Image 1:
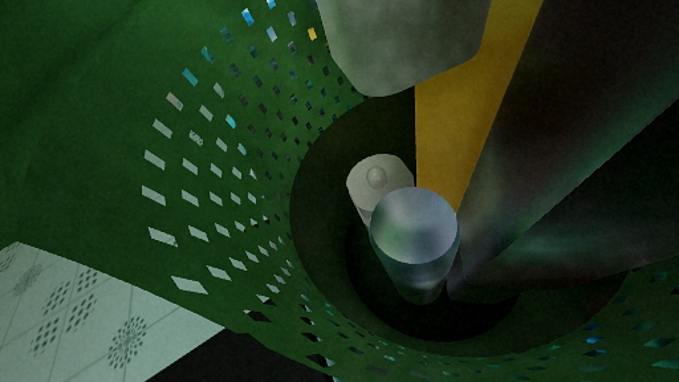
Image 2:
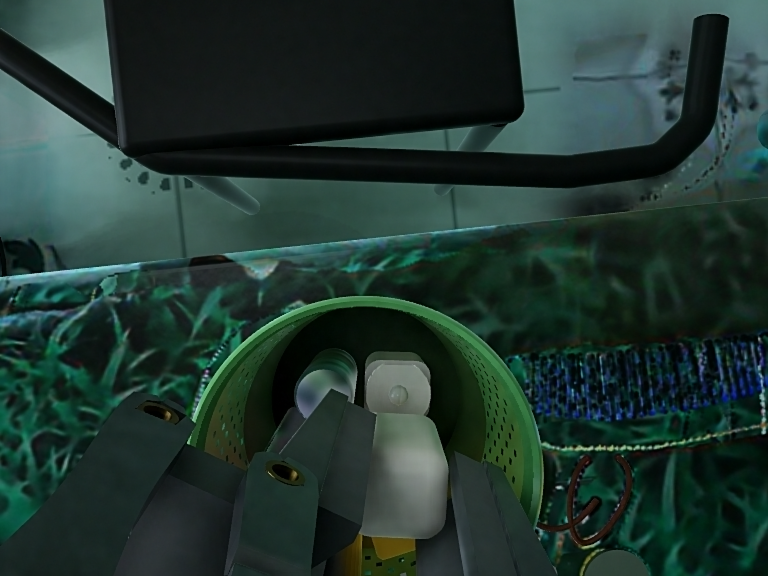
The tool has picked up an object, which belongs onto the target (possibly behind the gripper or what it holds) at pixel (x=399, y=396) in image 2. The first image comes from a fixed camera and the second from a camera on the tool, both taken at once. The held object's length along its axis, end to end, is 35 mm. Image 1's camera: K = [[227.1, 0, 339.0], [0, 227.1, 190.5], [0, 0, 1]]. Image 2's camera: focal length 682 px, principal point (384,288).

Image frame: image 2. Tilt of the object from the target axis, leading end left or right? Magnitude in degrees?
1.2° right
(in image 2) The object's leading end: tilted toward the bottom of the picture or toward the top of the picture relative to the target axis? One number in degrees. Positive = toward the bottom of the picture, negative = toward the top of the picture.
-1.9
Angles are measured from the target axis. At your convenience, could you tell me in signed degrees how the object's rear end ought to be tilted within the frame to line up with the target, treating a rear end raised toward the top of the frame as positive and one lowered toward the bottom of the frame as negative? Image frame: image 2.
+1.9°
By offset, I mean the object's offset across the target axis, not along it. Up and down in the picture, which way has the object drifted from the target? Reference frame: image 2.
Down
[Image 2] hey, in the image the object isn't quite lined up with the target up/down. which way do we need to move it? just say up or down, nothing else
up
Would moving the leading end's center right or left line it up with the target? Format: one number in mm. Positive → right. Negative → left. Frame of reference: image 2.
2.4
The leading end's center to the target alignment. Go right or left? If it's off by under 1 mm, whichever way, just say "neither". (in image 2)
Right
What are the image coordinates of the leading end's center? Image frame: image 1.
(396,49)
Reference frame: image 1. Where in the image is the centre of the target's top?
(374,170)
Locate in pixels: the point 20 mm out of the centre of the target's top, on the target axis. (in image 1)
(358,116)
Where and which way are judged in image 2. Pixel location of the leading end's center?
(395,450)
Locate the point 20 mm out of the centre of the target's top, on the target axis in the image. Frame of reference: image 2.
(402,408)
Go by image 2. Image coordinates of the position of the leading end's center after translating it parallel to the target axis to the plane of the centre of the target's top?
(391,426)
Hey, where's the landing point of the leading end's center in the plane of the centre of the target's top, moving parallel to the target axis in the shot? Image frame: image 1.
(407,160)
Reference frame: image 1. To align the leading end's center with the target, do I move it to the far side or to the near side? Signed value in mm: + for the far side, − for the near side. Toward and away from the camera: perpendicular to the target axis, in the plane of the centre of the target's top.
-1.0
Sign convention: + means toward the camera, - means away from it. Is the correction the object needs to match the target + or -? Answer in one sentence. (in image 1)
The correction is +.
